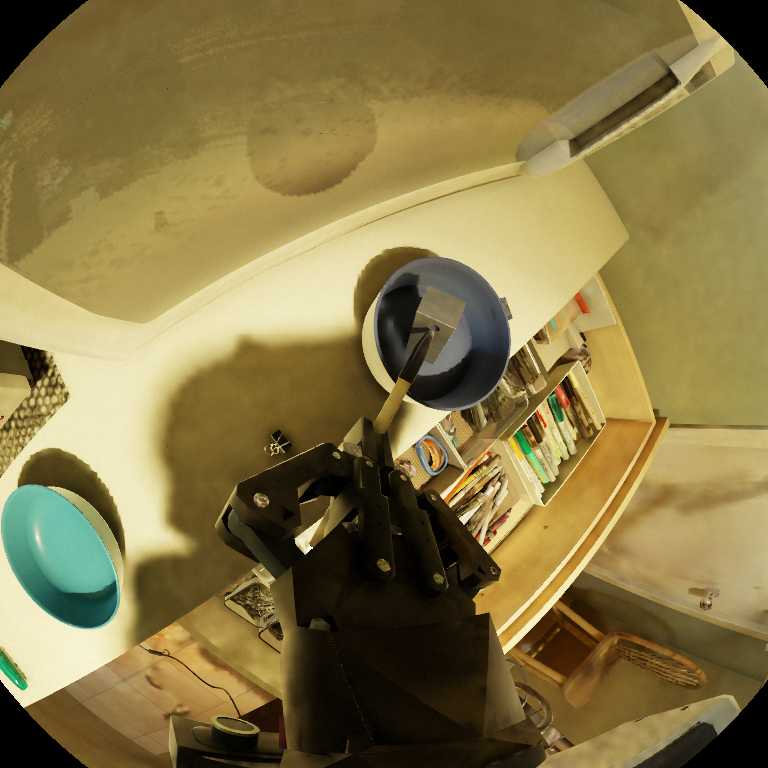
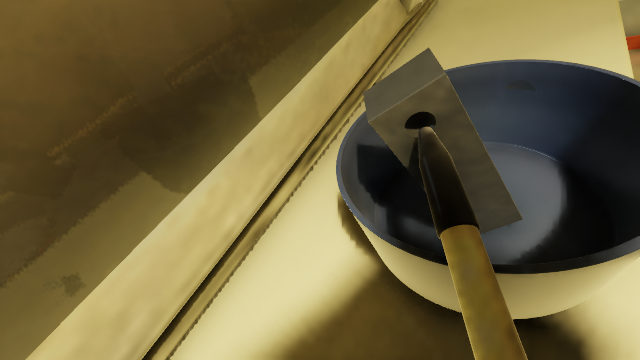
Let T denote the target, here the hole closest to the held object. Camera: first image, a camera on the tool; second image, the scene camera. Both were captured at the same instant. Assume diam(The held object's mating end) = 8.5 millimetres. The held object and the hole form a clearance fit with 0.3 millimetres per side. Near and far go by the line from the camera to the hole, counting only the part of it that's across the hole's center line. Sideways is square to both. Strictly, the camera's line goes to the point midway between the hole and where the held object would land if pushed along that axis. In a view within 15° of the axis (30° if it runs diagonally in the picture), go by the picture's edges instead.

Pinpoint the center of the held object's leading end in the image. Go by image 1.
(431, 330)
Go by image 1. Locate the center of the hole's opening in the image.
(432, 326)
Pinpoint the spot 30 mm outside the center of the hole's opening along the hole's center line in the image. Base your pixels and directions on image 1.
(412, 372)
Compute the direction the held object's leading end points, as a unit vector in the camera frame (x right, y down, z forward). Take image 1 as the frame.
[0.47, -0.88, 0.07]
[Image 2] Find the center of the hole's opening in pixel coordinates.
(420, 124)
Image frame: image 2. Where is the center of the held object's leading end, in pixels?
(424, 131)
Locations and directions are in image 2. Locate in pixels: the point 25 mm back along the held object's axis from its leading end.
(447, 200)
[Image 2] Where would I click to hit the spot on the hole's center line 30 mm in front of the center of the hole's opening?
(449, 199)
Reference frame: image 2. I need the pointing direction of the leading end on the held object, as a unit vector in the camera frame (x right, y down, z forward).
[0.00, -0.79, 0.62]
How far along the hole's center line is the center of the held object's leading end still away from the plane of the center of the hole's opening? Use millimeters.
1.5 mm
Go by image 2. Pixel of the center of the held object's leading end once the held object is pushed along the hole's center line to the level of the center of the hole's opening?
(423, 128)
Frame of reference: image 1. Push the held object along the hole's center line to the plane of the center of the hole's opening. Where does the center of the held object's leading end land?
(432, 328)
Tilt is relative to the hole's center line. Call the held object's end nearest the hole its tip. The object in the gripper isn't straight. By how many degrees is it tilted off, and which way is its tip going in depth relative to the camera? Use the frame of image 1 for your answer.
6.7°, tip toward the camera
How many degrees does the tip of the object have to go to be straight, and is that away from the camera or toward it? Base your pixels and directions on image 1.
6.7°, away from the camera
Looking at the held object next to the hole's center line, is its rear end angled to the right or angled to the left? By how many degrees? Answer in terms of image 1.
left, 3.5°
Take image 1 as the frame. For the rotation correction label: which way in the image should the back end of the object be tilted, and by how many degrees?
Right, 3.5°
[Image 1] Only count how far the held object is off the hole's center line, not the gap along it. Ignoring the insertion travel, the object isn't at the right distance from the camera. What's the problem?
It's too far from the camera.
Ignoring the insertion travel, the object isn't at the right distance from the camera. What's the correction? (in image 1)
Bring it closer to the camera.
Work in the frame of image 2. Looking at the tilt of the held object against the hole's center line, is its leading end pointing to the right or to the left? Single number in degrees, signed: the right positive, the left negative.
2.4
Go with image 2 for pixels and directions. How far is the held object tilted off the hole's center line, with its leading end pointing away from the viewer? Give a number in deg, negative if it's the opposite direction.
-7.1
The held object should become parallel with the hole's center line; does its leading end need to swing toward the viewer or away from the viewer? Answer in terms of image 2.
away
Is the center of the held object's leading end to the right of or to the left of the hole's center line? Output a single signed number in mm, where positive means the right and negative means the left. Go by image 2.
0.6
